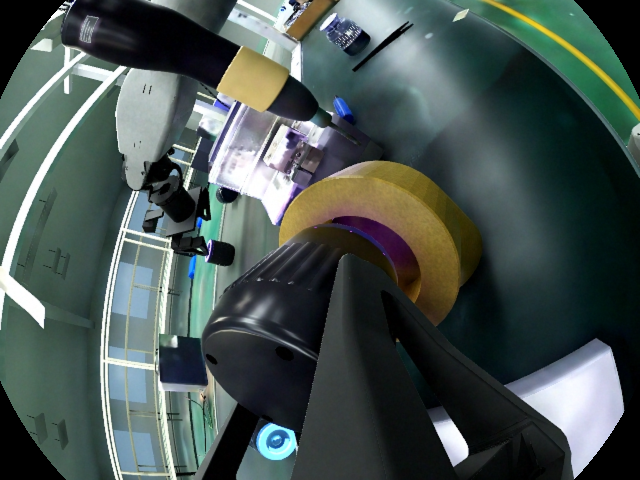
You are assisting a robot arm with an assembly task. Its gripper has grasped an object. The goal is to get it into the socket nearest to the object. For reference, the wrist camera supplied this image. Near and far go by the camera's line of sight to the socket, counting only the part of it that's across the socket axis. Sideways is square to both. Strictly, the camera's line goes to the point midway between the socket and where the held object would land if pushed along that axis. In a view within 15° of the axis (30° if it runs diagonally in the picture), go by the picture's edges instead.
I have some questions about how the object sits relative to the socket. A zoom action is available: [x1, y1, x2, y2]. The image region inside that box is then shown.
[190, 140, 480, 430]
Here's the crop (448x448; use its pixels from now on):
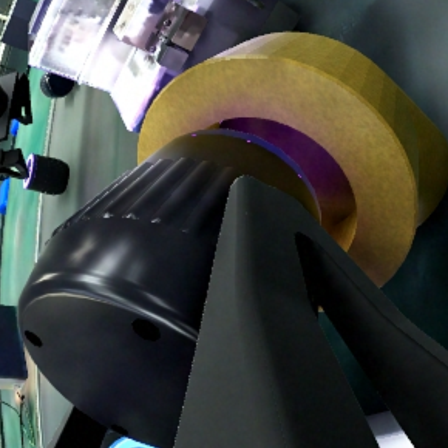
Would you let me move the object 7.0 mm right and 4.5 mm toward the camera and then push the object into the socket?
No. Tilt the object's tail end 6° left and 12° away from the camera, pivoting on its leading end. Then make that move, and slide it straight in.
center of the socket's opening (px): (260, 208)
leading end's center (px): (225, 218)
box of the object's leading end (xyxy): [140, 127, 320, 290]
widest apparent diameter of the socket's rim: 191 px
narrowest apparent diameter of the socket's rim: 148 px
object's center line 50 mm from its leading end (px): (160, 339)
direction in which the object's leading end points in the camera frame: [0.31, -0.35, 0.89]
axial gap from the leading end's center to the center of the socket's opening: 7.7 mm
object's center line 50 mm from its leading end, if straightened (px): (124, 341)
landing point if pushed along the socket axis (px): (236, 204)
